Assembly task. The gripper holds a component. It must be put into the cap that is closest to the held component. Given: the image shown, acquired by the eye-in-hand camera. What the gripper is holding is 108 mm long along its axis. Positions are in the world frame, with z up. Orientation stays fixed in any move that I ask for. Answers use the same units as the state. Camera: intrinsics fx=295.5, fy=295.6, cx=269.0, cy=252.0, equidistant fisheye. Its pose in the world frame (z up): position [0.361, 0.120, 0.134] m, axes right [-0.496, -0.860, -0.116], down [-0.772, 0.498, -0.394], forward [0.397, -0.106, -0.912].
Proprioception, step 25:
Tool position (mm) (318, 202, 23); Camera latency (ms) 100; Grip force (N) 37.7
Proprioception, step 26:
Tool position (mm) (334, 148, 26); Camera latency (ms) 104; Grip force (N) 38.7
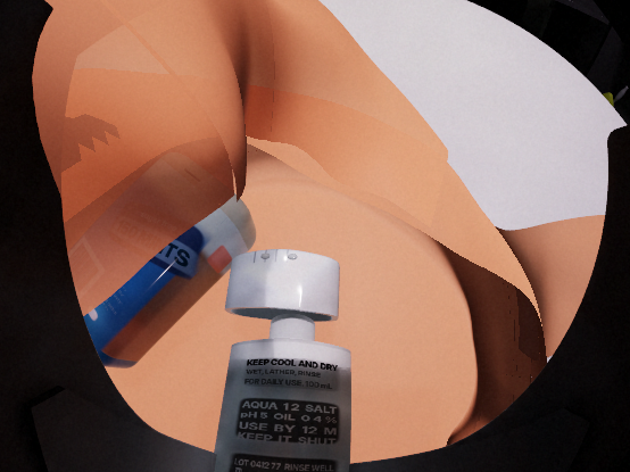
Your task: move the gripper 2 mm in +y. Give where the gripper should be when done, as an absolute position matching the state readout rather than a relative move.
(334, 150, 26)
